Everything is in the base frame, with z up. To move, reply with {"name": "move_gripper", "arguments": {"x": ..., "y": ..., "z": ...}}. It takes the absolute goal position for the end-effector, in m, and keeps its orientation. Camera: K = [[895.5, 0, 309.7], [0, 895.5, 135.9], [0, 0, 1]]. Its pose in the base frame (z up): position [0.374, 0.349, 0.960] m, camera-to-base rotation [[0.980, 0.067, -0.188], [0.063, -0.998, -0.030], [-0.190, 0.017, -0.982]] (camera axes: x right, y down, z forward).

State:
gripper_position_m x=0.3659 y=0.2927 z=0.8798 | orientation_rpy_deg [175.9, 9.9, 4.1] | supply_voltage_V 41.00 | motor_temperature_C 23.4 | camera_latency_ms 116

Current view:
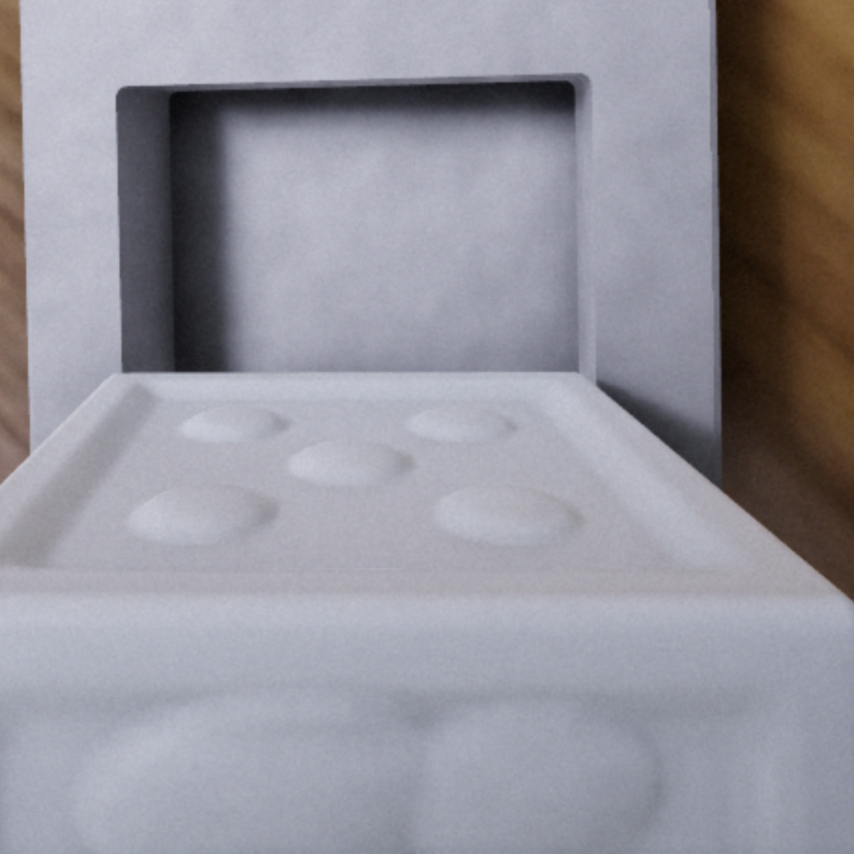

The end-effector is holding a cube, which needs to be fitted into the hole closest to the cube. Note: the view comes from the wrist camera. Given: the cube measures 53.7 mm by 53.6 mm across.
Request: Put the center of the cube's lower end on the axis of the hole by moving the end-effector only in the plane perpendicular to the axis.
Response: {"name": "move_gripper", "arguments": {"x": 0.3627, "y": 0.3237, "z": 0.8798}}

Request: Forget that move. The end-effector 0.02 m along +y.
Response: {"name": "move_gripper", "arguments": {"x": 0.3659, "y": 0.3127, "z": 0.8798}}
